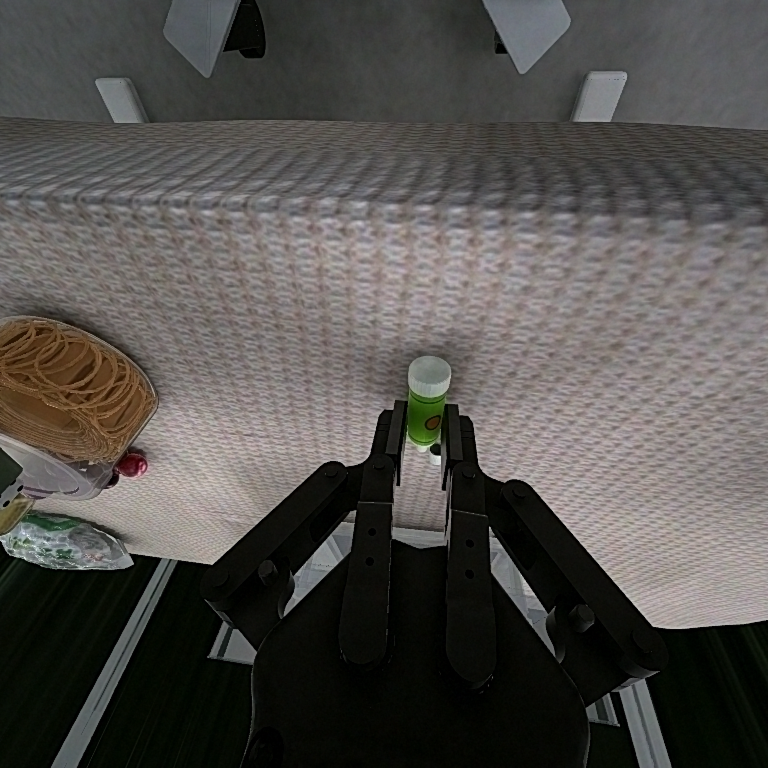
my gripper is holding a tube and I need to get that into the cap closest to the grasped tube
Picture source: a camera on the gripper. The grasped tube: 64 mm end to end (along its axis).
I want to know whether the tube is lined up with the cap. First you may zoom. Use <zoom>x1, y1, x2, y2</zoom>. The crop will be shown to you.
<zoom>380, 400, 480, 500</zoom>
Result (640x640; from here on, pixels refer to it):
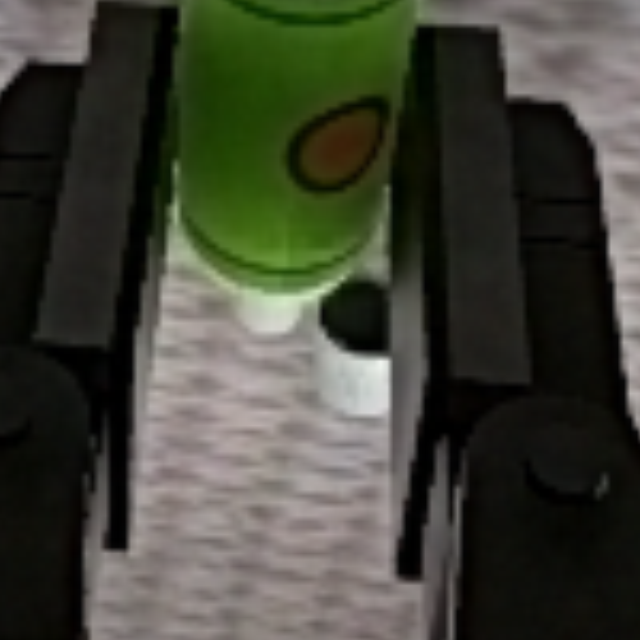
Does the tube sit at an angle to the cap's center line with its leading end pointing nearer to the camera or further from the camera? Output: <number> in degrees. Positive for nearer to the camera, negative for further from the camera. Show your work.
If it were straight, the tube would be seen about 32° from end-on
It's seen about 32° from end-on
Its back end leans 32 - 32 = 0°
=> 0
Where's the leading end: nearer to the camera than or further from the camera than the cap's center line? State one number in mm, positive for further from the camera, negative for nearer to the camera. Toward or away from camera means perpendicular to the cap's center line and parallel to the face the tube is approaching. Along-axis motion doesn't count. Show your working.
Leading end at (266, 304), cap at (368, 317)
Gap along the axis ≈ 7.8 mm
Pushed straight in, it lands at (262, 349)
Its miss has a component of 47.5 px nearer to the camera
Scale that way ≈ 9.23 px/mm
Offset = 47.5 / 9.23 = 5.1 mm
=> -5.1
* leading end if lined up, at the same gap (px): (375, 272)
